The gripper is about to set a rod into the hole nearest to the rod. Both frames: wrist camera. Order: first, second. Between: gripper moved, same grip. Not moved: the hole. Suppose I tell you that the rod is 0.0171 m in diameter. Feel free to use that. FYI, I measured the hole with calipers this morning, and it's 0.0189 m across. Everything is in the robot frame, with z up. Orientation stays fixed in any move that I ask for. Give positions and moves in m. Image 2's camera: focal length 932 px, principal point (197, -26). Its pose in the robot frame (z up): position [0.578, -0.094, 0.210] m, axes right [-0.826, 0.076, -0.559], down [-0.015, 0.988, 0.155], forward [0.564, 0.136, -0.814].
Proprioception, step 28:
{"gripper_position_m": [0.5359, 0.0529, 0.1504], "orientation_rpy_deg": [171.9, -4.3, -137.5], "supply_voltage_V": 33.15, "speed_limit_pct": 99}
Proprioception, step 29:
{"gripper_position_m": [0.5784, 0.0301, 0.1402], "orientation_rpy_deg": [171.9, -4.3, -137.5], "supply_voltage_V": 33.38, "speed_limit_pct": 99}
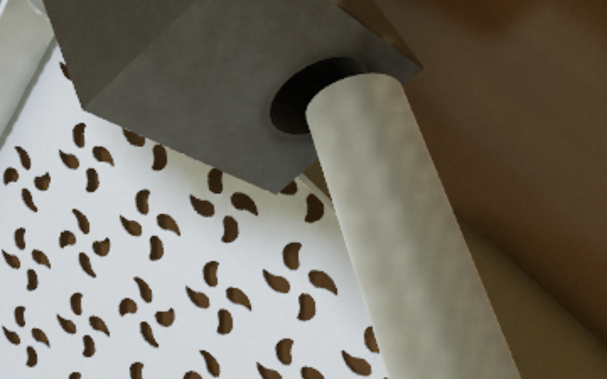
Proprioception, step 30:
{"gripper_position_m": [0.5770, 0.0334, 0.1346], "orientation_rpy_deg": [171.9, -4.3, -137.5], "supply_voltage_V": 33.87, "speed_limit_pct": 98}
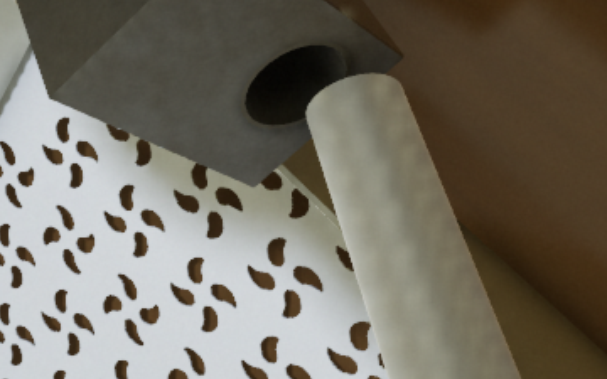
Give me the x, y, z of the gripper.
[0.5770, 0.0334, 0.1346]
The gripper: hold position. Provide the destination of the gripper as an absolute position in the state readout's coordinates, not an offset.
[0.5770, 0.0334, 0.1346]
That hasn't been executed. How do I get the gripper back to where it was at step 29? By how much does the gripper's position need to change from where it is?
[0.0014, -0.0033, 0.0056]
